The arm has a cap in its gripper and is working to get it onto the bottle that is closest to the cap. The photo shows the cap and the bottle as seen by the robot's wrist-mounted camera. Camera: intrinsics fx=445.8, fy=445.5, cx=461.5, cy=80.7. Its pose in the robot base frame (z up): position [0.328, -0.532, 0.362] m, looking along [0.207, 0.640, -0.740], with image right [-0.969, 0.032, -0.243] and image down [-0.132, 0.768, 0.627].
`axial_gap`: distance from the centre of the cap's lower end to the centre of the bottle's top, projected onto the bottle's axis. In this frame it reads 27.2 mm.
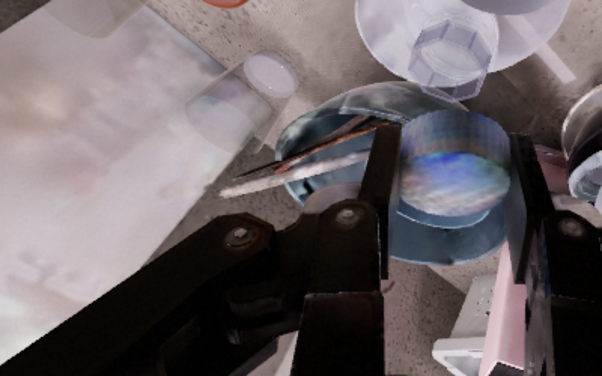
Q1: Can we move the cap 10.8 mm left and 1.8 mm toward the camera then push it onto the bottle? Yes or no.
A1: No. Tilt the cap's back end 14° left, pivoting on its leading end. Then make that move, and guide it straight on.

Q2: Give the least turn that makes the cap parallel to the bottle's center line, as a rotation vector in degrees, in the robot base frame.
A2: [4, 14, 0]

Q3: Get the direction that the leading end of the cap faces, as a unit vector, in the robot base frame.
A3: [0.23, -0.07, -0.97]

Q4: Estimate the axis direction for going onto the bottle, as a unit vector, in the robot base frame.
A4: [0.00, 0.00, -1.00]

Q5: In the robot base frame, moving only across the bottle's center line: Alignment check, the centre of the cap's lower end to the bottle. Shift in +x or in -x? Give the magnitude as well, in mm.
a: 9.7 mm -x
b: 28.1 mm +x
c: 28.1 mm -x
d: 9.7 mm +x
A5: d

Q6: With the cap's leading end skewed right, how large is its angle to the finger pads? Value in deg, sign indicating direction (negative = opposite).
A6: 0

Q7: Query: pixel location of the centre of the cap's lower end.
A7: (453, 146)

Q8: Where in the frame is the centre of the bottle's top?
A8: (445, 72)

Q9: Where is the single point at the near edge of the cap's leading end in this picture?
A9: (469, 109)

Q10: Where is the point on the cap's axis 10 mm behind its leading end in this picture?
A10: (452, 174)

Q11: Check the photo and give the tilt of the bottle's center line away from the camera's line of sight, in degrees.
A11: 42

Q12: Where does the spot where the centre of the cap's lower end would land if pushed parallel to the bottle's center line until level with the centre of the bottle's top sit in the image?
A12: (474, 87)

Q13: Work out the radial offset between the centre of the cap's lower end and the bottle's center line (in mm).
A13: 10.9
